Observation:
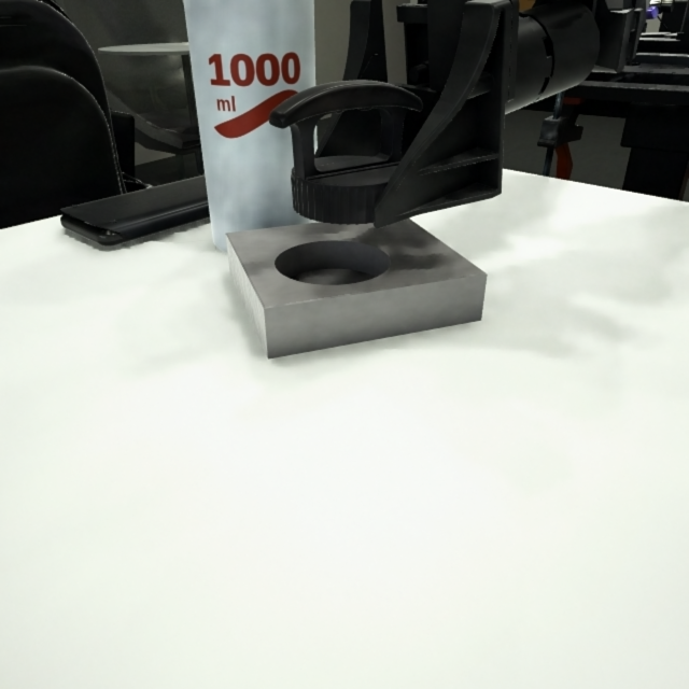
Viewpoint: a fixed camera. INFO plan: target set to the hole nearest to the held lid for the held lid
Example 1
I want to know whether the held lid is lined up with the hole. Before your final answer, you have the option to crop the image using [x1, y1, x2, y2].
[190, 40, 470, 320]
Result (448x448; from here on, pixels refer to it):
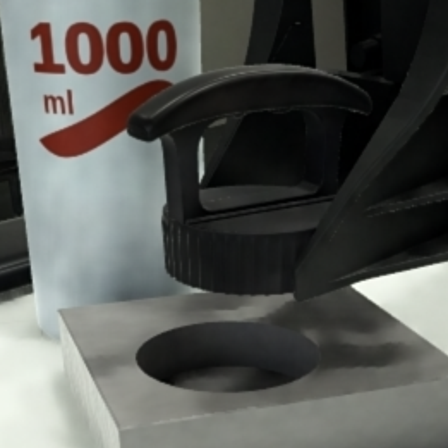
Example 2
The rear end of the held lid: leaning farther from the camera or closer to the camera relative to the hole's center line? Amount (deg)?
Closer, 1 degree
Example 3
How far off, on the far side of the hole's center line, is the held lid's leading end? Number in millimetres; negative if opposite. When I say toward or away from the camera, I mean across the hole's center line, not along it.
1.8
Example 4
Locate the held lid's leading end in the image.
[254, 266]
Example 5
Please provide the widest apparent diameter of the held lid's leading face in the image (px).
178 px
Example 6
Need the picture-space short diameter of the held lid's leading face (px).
56 px
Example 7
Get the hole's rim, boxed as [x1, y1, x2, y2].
[135, 321, 320, 392]
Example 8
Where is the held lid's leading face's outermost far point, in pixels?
[253, 240]
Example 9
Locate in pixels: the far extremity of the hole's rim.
[229, 321]
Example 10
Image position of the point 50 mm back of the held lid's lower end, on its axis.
[255, 126]
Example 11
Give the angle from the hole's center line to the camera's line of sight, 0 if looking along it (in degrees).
68 degrees
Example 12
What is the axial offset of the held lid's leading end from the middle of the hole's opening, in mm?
34.8 mm
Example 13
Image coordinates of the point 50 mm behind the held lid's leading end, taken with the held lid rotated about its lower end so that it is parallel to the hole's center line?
[254, 126]
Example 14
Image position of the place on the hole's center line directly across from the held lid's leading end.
[226, 267]
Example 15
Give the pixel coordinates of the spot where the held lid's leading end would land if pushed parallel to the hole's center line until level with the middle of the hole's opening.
[254, 351]
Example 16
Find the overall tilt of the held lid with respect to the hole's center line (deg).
1 degree
